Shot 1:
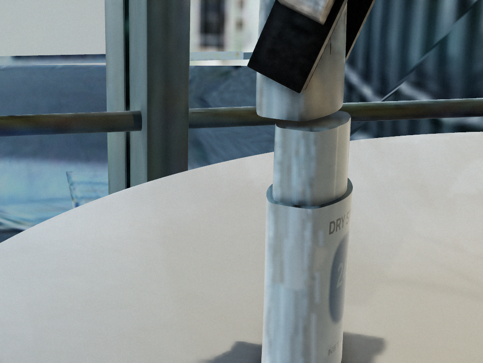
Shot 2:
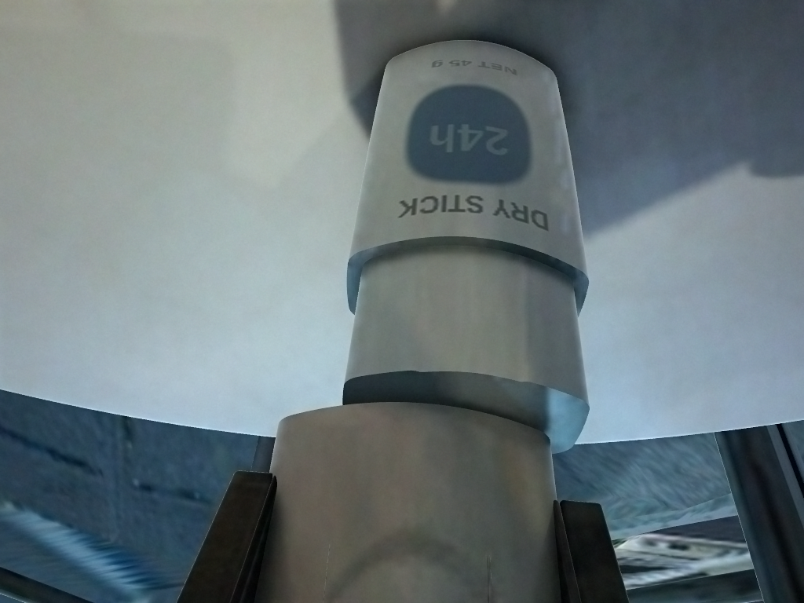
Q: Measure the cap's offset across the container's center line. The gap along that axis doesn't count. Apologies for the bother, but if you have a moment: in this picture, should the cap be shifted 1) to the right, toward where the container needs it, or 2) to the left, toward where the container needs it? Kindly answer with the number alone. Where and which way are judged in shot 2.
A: 1

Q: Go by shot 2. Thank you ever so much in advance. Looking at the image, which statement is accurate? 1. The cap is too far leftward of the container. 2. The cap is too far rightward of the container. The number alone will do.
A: 1

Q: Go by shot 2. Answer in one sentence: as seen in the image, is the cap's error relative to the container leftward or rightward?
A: Its error is leftward.

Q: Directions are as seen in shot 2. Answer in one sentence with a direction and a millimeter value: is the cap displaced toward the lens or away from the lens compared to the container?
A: It is displaced 7.5 mm away from the lens.
